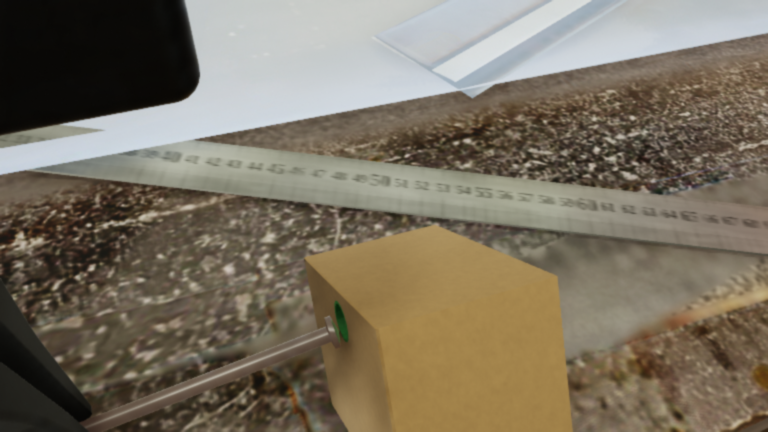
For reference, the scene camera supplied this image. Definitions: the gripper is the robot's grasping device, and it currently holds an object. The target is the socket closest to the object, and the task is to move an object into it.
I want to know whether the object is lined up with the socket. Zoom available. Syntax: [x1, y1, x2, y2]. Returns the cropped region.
[230, 260, 380, 410]
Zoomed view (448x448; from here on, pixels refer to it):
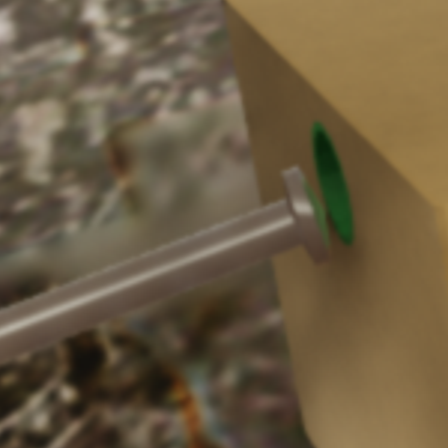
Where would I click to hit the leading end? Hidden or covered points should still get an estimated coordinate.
[324, 210]
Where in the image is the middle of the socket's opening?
[332, 183]
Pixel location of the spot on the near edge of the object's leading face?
[324, 211]
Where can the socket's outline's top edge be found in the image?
[317, 129]
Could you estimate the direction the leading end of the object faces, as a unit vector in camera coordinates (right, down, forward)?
[0.93, -0.35, 0.12]
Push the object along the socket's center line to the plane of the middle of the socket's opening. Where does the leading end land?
[336, 206]
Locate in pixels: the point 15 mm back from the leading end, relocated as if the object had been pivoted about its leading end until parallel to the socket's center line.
[171, 254]
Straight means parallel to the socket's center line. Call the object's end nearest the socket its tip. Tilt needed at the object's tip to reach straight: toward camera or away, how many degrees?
Away, 12°
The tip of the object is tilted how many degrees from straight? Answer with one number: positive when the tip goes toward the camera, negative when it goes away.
+12°
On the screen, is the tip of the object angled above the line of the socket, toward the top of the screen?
Yes
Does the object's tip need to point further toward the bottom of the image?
Yes
